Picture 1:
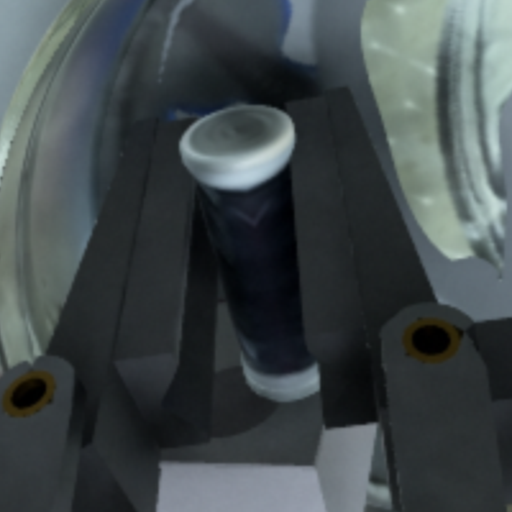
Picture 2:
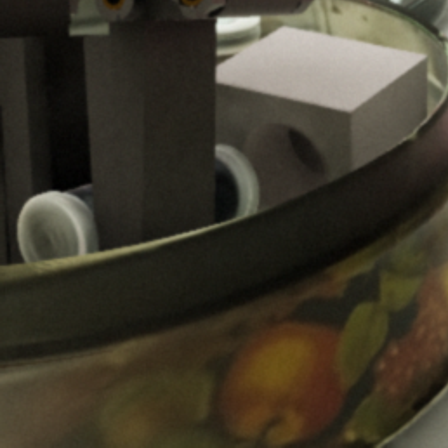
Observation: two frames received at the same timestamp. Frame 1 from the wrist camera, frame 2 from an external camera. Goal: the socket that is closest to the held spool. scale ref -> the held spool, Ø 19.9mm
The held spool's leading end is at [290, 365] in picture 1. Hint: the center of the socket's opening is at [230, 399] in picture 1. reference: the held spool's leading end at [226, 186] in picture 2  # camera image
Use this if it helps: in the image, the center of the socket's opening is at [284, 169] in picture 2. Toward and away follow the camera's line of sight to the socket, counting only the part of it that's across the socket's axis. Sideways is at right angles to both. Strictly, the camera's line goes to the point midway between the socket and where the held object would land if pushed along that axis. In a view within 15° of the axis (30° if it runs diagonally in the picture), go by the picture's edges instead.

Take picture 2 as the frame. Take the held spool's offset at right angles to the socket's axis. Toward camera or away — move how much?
13 mm toward the camera.
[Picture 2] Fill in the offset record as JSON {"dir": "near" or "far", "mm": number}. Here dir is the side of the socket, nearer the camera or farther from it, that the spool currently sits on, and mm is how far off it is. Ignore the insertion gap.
{"dir": "far", "mm": 13}
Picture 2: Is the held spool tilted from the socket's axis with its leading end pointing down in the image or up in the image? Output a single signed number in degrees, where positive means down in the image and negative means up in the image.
12
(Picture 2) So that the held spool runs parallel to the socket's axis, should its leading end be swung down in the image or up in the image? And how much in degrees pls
up, 12°
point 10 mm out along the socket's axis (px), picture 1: [220, 361]
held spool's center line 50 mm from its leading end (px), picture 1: [244, 172]
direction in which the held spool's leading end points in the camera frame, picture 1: [0.17, 0.81, 0.57]
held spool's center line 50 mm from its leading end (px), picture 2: [78, 232]
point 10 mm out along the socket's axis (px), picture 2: [261, 186]
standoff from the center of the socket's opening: 5 mm
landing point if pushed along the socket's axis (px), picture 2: [237, 178]
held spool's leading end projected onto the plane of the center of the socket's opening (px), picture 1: [294, 382]
